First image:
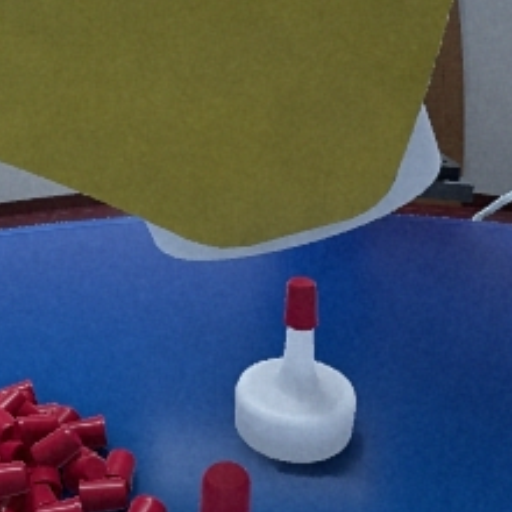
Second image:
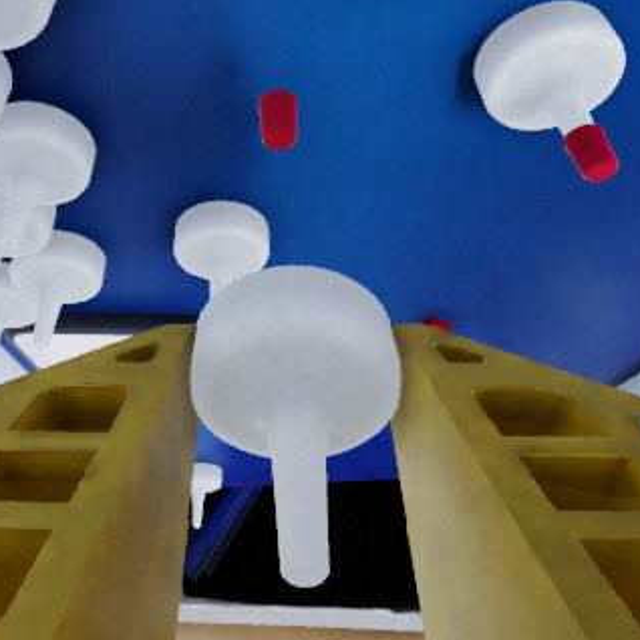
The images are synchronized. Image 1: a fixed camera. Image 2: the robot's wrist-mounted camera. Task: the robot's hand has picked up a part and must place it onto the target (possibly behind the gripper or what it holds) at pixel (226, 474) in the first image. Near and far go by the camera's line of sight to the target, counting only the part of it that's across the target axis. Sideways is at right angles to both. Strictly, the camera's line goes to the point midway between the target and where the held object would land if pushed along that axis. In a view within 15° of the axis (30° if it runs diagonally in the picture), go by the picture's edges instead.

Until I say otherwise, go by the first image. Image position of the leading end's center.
[294, 190]
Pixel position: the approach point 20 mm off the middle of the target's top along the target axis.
[228, 347]
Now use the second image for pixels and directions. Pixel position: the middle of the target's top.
[279, 140]
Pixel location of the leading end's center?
[292, 341]
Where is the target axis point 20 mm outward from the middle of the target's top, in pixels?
[284, 220]
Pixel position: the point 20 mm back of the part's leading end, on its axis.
[298, 450]
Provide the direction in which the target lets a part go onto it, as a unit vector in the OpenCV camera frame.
[0.00, -0.76, 0.65]
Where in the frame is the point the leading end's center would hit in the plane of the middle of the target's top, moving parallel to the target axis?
[281, 167]
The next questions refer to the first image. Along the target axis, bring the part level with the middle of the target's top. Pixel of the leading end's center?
[282, 477]
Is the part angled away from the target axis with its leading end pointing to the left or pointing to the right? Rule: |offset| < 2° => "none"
right
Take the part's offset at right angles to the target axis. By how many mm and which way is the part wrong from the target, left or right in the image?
8 mm right
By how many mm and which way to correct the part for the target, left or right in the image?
8 mm left
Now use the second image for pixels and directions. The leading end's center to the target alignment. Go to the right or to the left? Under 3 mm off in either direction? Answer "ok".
ok
